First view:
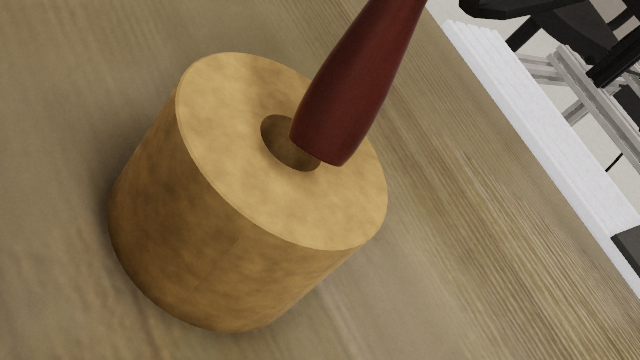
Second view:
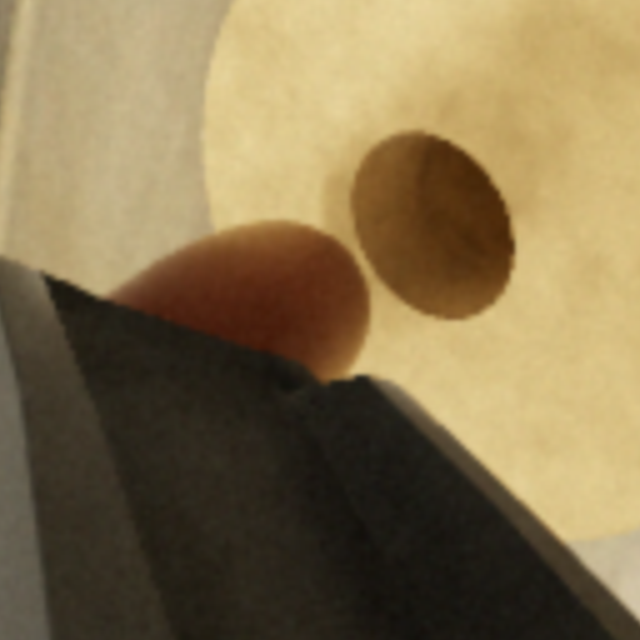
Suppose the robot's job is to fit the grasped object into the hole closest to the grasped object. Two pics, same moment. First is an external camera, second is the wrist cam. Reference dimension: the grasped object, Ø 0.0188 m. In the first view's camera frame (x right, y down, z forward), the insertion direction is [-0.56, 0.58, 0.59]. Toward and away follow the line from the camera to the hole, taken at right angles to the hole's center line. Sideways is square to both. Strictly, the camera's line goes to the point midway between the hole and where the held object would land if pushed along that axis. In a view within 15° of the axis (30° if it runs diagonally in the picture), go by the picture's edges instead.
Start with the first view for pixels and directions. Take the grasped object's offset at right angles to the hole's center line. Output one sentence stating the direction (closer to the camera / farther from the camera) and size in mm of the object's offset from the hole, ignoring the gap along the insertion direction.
The object is 10.3 mm closer to the camera.

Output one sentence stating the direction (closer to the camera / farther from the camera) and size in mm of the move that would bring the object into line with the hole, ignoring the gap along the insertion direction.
Move it 10.3 mm farther from the camera.

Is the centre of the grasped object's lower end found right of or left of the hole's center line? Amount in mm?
6.3 mm right

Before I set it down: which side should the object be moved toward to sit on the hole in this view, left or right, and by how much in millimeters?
Left, 6.3 millimeters

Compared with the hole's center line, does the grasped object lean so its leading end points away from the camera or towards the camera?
towards
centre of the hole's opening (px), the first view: [291, 142]
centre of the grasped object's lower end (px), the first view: [314, 151]
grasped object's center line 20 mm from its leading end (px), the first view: [352, 83]
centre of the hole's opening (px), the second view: [427, 226]
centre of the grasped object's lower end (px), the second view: [297, 300]
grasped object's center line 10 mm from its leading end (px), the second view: [263, 319]
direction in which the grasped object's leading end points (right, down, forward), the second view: [0.37, -0.04, 0.93]
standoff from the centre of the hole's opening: 10.0 mm
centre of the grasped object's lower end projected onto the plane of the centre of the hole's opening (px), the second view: [357, 268]
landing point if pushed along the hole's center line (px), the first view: [293, 174]

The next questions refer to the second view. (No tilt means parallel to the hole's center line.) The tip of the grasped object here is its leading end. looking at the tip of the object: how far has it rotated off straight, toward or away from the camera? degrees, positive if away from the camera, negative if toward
+27°

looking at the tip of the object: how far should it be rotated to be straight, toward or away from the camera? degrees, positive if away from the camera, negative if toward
-27°
